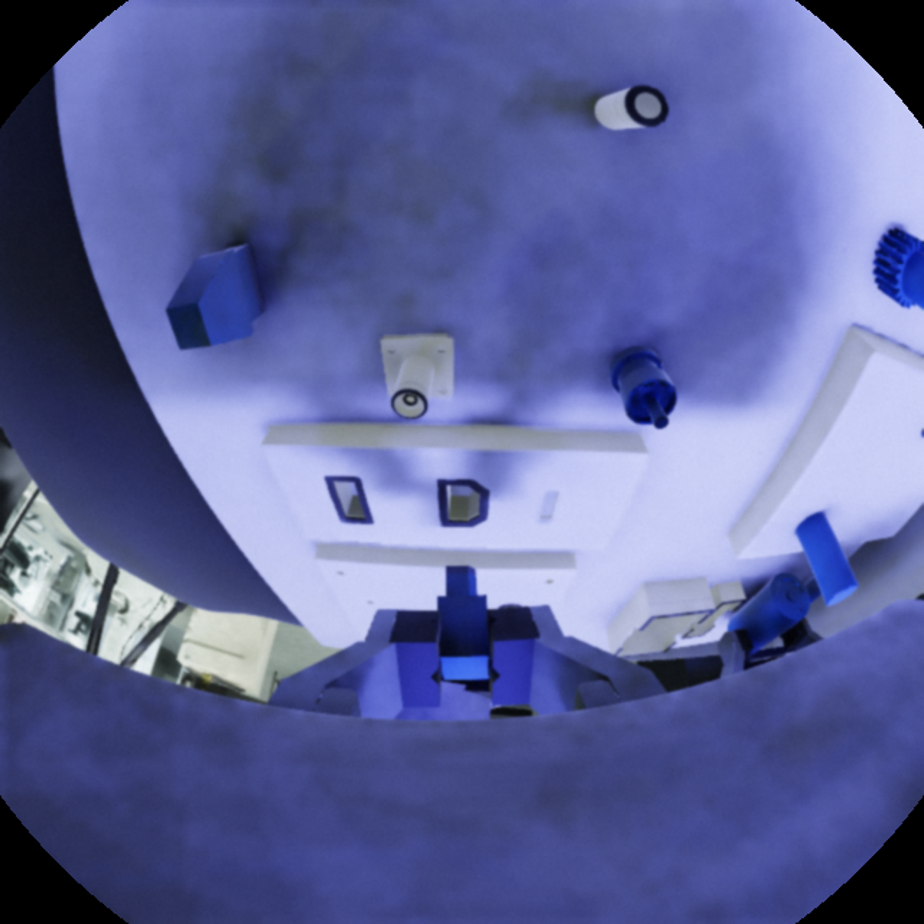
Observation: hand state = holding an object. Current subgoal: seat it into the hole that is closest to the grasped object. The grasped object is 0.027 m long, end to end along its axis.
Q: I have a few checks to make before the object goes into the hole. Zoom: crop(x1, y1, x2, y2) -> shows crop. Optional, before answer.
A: crop(320, 430, 620, 730)
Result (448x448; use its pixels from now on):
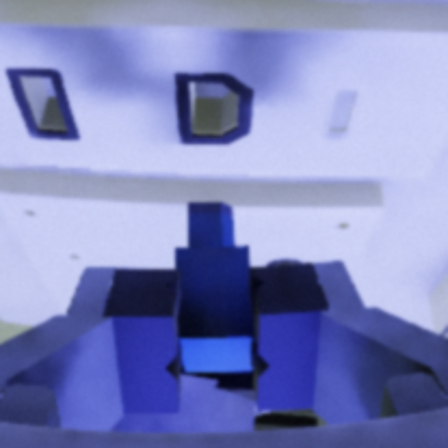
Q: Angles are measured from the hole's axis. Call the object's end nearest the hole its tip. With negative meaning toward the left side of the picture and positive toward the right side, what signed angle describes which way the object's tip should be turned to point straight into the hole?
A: +4°
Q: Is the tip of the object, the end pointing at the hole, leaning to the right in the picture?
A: No
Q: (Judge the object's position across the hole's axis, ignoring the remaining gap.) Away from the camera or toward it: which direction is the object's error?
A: Away from the camera.
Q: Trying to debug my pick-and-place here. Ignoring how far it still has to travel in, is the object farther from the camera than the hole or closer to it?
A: Farther
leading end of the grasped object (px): (211, 224)
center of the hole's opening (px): (214, 112)
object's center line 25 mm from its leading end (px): (216, 347)
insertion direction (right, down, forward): [0.04, -0.71, 0.71]
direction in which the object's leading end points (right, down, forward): [-0.03, -0.68, 0.73]
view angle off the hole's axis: 51°
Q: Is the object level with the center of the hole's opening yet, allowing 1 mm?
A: no
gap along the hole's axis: 24.2 mm
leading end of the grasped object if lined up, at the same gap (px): (209, 212)
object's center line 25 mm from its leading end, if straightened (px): (205, 348)
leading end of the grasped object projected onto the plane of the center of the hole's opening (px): (216, 125)
